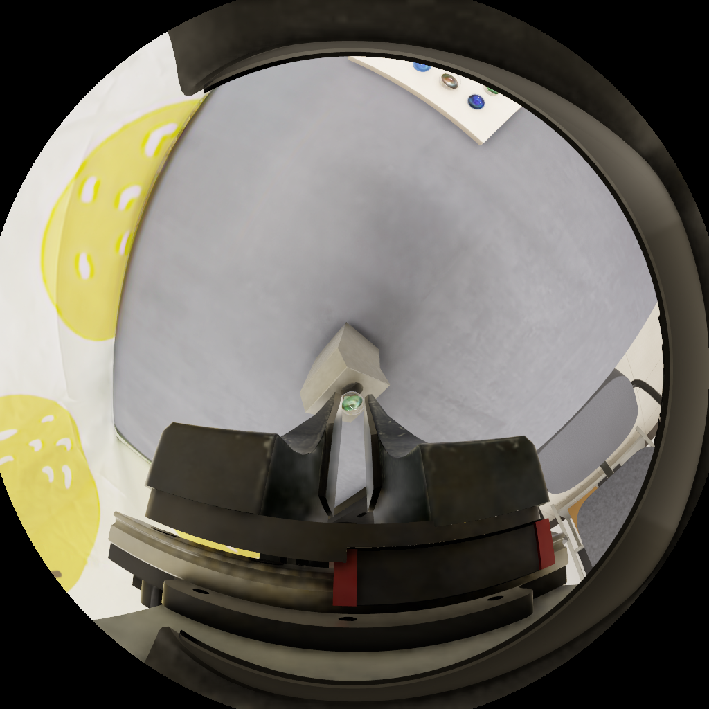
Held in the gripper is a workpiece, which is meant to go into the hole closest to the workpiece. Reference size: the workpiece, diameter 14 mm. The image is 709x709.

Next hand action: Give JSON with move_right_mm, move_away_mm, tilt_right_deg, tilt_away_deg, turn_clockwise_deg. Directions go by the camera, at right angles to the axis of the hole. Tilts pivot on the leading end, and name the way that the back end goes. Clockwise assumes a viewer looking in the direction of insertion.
{"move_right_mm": 2.8, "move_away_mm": 1.7, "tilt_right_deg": 1, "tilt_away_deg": 1, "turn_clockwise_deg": 0}
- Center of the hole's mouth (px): [351, 391]
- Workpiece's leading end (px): [348, 394]
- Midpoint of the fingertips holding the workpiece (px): [352, 392]
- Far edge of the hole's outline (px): [354, 397]
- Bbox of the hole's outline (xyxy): [340, 382, 363, 399]
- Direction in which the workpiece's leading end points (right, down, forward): [-0.32, -0.62, 0.72]
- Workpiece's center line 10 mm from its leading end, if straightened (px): [354, 407]
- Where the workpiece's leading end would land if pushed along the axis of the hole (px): [346, 391]
